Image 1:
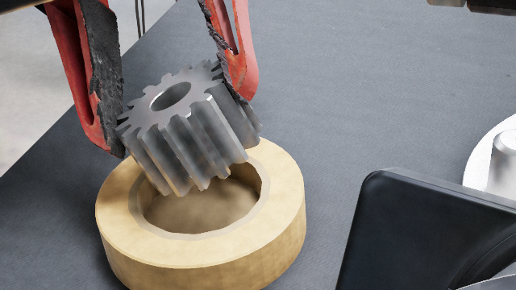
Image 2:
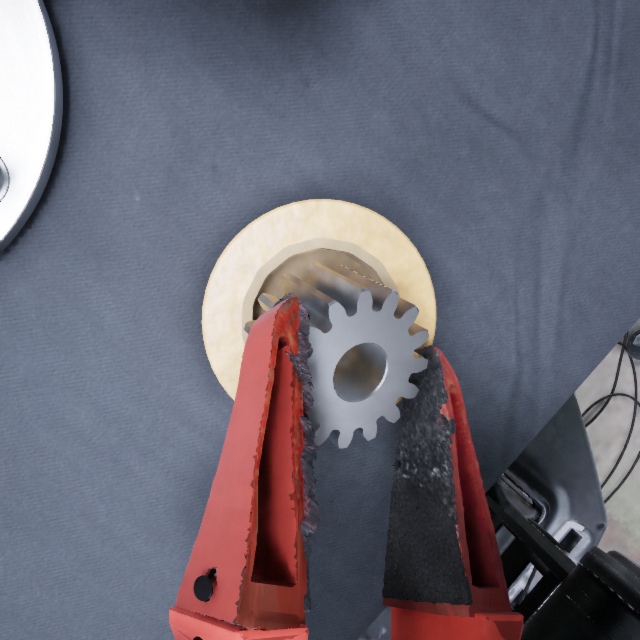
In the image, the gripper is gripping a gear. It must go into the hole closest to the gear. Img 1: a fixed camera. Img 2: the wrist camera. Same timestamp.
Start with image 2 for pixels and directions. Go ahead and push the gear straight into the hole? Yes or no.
No. Swing the gear's back end 18° left and 13° up in the image, pivoting on its leading end. Move the gear 5.5 mm right and 2.4 mm up in the image. Then slide it straight in.
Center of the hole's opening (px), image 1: (199,189)
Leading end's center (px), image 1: (207,155)
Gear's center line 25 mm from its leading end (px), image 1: (170,97)
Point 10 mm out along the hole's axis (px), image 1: (195,167)
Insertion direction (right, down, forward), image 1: [0.08, 0.80, 0.60]
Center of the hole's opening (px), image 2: (324,321)
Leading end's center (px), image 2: (312,335)
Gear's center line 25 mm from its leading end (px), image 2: (360,372)
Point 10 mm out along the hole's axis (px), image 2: (330,325)
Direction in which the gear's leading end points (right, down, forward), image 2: [-0.48, -0.33, 0.81]
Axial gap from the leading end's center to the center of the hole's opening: 11.7 mm
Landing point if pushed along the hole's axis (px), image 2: (306,329)
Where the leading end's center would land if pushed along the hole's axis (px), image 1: (212,181)
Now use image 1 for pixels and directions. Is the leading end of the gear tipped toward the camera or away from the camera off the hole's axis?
Toward
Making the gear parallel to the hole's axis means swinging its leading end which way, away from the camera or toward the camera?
Away
